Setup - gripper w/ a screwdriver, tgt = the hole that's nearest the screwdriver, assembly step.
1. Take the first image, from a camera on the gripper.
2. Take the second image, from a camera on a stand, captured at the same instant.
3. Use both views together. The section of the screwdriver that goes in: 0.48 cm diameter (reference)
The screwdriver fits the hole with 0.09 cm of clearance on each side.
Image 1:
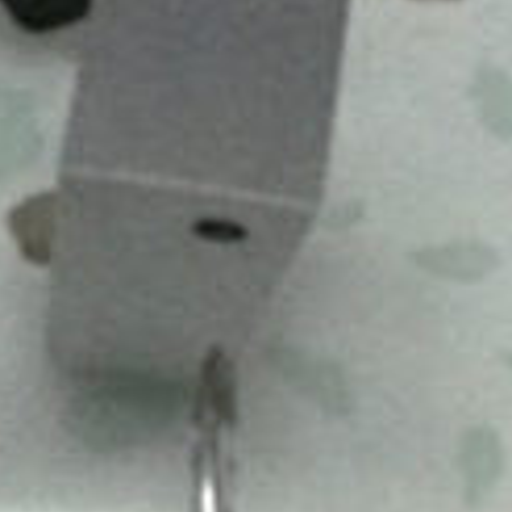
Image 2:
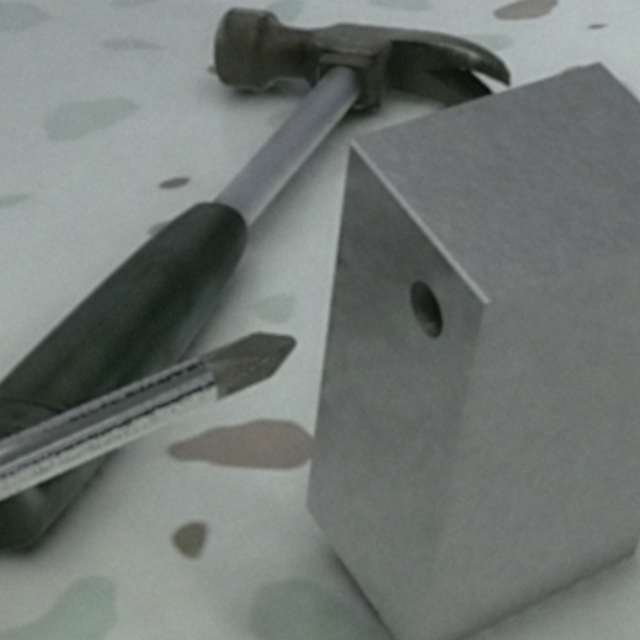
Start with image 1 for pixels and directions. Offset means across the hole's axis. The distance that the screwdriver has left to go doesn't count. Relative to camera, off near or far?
Near

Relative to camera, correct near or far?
Far

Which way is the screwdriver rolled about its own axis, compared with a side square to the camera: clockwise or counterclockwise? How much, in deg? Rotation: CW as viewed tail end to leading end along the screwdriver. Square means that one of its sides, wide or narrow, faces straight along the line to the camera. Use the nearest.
Hard to tell from this view: somewhere between 45° clockwise and 2° clockwise. A closer look or another angle would help.

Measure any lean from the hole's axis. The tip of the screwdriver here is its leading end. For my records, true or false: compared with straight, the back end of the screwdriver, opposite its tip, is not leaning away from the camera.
True

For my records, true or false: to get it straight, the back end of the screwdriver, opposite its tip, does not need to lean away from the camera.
False

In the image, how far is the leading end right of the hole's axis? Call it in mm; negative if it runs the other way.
1.4

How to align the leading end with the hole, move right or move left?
Left

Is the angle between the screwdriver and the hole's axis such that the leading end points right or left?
Left
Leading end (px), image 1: [216, 344]
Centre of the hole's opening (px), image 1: [220, 230]
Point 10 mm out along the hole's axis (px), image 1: [209, 303]
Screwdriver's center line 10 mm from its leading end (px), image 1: [215, 426]
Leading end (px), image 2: [293, 341]
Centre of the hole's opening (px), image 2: [426, 309]
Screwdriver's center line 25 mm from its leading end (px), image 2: [66, 440]
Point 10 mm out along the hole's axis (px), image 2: [344, 340]
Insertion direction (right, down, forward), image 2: [0.80, -0.27, 0.54]
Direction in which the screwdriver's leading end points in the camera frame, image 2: [0.73, -0.29, 0.61]
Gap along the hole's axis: 16.9 mm
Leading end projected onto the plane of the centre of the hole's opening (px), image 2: [436, 288]
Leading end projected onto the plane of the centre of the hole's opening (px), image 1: [235, 216]

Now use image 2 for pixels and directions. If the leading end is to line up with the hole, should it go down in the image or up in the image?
Down

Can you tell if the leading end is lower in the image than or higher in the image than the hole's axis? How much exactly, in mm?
Higher, 1.7 mm
